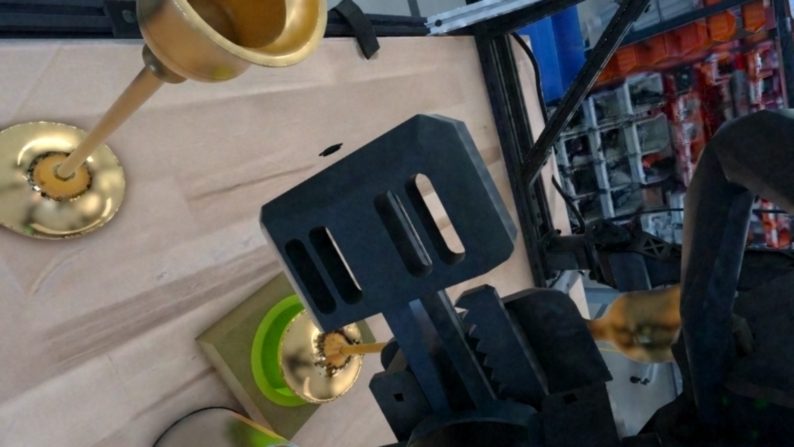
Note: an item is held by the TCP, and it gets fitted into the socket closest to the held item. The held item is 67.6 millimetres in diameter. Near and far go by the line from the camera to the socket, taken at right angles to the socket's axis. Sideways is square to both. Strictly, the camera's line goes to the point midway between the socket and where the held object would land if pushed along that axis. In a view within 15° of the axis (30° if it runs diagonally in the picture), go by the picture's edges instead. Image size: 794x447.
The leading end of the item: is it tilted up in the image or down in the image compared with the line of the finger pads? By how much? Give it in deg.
0°
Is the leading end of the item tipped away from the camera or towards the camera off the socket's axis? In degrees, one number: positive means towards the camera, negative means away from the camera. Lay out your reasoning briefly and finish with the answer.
If it were straight, the item would be seen about 37° from end-on
It's seen about 29° from end-on
Its tail end leans 37 - 29 = 8° towards the camera, so its leading end points away from the camera
So: -8
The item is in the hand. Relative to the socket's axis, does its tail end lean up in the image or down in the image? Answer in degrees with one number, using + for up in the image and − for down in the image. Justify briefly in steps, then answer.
Leading end at (321, 352)
50 mm back along its center line: (360, 349)
If it were straight, that would be at (368, 362)
The difference has a component of 11.8 px up in the image
At about 1.65 px/mm, that's 11.8 / 1.65 = 7.2 mm
Its tail end leans asin(7.2 / 50) = 8° that way, so its leading end points down in the image
So: +8
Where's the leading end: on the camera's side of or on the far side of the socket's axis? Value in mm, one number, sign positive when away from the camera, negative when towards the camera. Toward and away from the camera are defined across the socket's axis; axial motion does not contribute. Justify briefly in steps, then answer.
Leading end at (321, 352), socket at (302, 348)
Gap along the axis ≈ 22.3 mm
Pushed straight in, it lands at (304, 348)
Its miss has a component of 1.7 px away from the camera
Scale that way ≈ 1.09 px/mm
Offset = 1.7 / 1.09 = 1.6 mm
So: +1.6
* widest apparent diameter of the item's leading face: 98 px
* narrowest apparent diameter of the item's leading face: 83 px
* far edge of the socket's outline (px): (337, 355)
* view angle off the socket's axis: 35°
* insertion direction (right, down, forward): [-0.72, 0.08, 0.69]
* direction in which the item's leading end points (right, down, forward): [-0.63, 0.27, 0.73]
